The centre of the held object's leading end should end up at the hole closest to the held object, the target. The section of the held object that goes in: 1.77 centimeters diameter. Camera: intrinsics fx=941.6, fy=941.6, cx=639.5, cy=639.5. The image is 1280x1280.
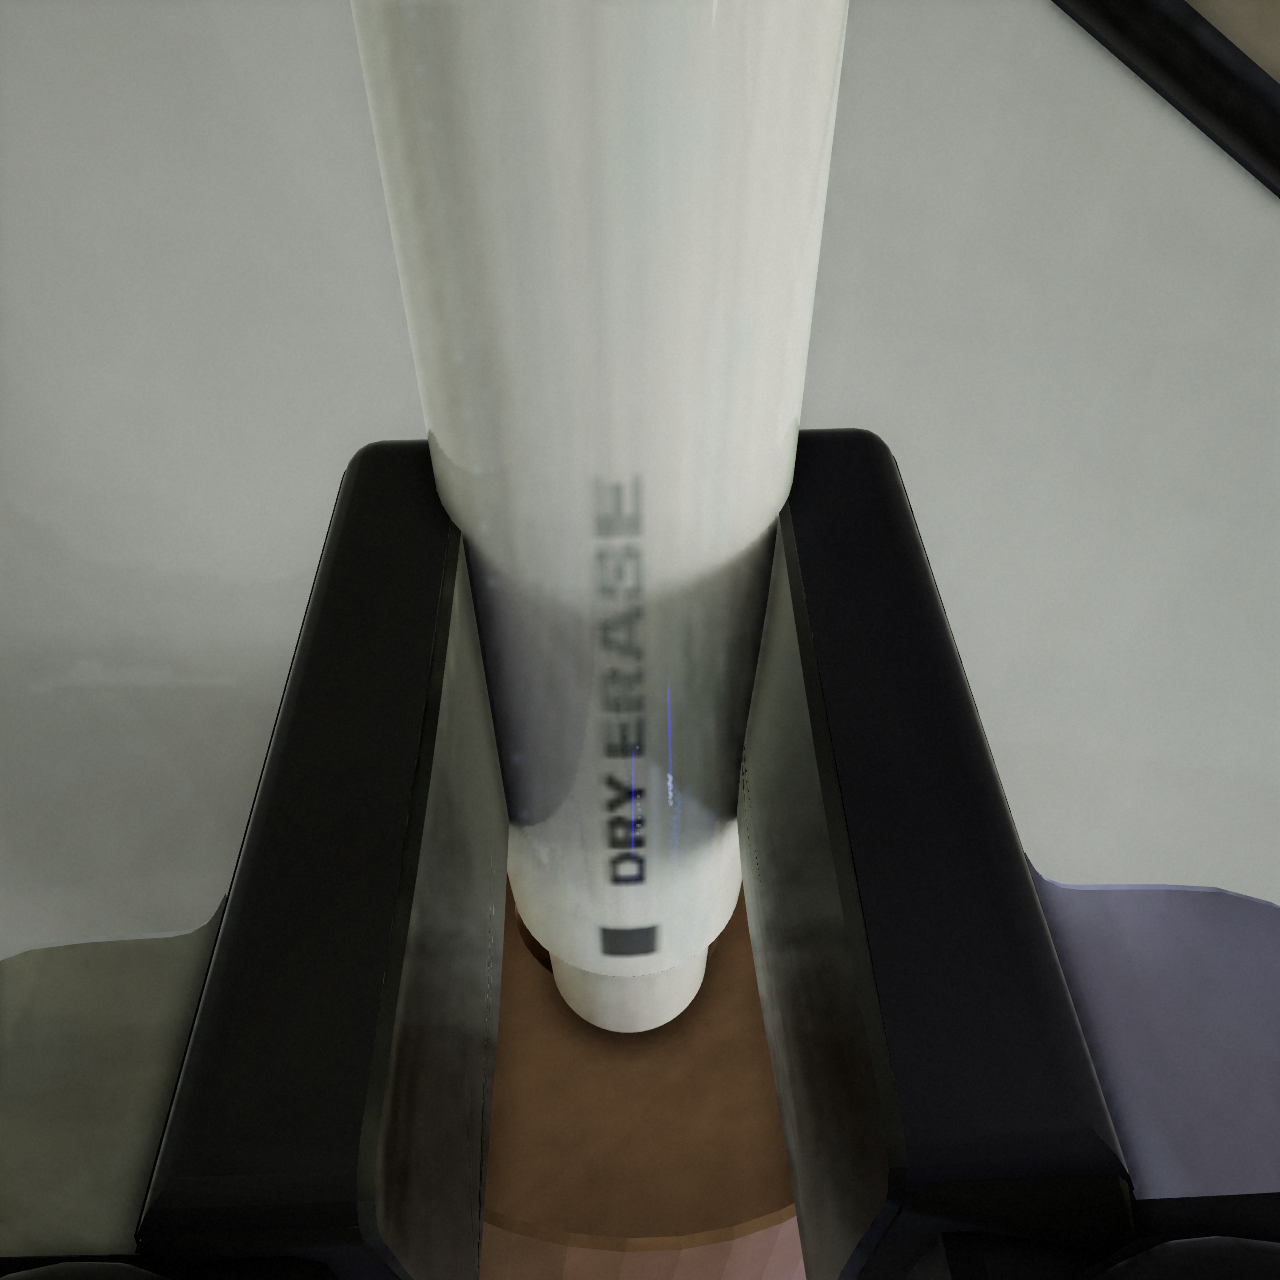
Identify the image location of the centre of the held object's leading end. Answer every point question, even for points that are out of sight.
[629, 962]

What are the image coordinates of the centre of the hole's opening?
[618, 910]

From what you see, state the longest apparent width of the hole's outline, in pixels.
205 px

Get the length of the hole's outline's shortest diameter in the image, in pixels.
155 px

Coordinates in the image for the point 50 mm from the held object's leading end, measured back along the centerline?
[615, 470]

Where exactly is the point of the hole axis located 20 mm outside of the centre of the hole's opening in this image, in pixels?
[645, 749]

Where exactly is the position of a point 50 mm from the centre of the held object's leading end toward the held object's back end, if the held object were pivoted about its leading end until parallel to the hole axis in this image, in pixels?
[734, 400]

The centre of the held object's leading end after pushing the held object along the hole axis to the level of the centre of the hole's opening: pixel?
[623, 994]

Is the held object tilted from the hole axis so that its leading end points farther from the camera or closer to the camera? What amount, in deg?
farther, 13 degrees

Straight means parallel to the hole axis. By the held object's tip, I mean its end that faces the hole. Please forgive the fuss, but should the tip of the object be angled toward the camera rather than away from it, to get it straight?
Yes

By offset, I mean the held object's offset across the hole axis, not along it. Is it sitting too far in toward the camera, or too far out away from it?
Too far in toward the camera

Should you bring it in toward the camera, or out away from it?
Out away from it

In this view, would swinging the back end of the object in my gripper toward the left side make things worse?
Yes

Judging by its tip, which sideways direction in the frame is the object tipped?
Right
